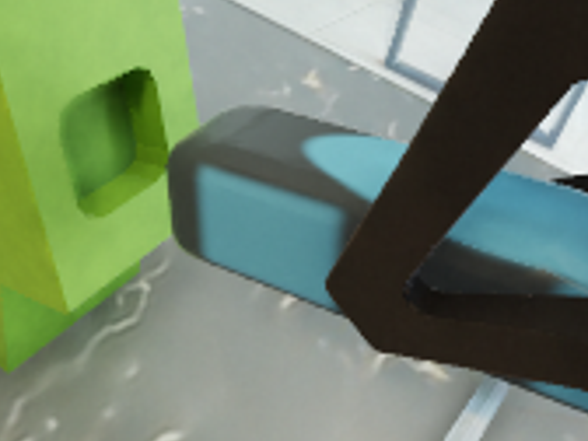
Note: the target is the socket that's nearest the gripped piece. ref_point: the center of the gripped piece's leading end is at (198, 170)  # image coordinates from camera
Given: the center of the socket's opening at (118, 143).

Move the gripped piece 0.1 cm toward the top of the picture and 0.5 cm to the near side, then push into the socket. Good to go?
Not yet. Tilt the gripped piece's rear end 4° toward the top of the picture and 7° to the near side, pivoting on its leading end. Then make that move, and slide it straight in.

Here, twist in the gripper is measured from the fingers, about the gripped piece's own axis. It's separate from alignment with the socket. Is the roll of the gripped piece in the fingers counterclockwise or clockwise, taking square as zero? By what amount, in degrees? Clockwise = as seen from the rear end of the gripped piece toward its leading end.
0°
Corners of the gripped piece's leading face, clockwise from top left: (157, 148), (229, 99), (231, 189), (166, 245)
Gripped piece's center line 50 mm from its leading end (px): (447, 254)
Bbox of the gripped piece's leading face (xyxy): [157, 99, 231, 245]
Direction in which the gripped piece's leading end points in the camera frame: [-0.85, -0.27, 0.46]
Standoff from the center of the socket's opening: 1.8 cm
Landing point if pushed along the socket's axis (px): (133, 154)
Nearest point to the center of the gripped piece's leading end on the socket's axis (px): (184, 159)
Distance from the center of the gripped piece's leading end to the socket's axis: 0.5 cm
